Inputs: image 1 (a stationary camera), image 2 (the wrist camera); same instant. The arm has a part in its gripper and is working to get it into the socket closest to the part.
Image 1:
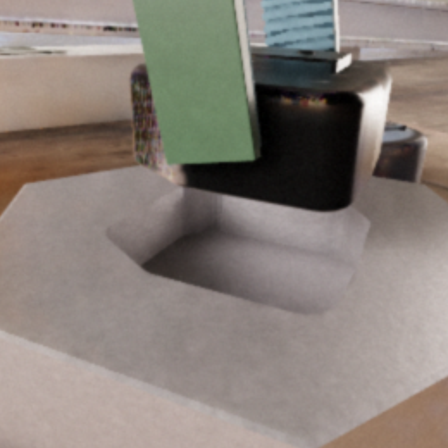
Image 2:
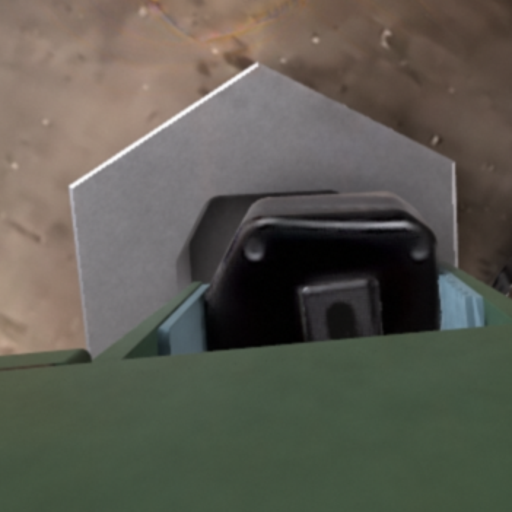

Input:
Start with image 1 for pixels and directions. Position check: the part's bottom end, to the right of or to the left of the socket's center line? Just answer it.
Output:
right

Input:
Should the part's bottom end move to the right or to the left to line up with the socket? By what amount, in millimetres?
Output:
left, 4.3 mm

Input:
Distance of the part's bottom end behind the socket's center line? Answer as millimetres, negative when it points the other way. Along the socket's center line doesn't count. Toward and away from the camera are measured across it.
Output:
+19.3

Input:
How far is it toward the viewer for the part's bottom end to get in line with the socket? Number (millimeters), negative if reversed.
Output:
+19.3

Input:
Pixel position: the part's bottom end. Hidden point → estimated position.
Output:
[262, 161]

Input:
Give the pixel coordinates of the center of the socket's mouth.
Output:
[243, 229]

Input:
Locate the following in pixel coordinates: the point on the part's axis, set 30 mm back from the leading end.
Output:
[268, 61]

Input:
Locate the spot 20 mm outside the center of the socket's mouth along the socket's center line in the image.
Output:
[247, 164]

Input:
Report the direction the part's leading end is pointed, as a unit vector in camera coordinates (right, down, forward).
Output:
[-0.01, 0.89, 0.45]

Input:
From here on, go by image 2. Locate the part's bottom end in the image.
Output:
[322, 287]

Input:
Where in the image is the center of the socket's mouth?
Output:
[272, 281]

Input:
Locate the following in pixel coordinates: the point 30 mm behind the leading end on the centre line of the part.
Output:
[325, 330]

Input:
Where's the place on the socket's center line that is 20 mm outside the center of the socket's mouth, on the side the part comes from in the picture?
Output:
[268, 305]

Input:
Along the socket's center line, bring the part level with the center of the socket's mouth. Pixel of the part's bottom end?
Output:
[321, 270]

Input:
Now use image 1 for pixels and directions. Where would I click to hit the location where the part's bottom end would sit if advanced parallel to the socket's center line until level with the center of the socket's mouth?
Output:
[258, 206]

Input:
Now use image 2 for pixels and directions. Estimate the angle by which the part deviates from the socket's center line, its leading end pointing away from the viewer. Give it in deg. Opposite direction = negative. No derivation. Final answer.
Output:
0

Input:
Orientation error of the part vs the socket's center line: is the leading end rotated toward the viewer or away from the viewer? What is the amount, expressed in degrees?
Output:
0°
